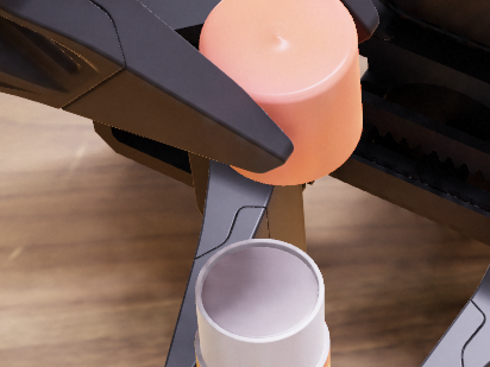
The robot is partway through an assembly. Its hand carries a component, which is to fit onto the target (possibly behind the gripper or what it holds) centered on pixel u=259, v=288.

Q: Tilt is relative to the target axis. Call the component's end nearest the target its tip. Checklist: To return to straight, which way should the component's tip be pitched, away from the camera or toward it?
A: The tip should be pitched 5° toward the camera.
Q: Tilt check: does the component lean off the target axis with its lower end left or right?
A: Right
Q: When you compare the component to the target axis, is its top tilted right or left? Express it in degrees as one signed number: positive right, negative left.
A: -3
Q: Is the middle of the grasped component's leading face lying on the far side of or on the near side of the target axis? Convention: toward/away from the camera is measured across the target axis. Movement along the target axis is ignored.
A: Far side
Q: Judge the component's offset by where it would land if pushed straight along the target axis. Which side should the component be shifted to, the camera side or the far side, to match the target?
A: The camera side, 15 mm.
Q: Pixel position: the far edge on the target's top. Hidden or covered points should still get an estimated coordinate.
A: (258, 237)
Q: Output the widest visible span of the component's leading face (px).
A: 151 px
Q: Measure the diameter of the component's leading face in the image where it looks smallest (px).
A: 122 px
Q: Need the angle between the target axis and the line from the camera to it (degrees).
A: 36°
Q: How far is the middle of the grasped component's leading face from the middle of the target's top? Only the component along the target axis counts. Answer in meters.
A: 0.030 m
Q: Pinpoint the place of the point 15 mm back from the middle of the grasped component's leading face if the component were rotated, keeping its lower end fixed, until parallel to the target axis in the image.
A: (285, 66)
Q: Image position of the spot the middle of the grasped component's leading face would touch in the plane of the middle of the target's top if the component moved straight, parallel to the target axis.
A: (290, 226)
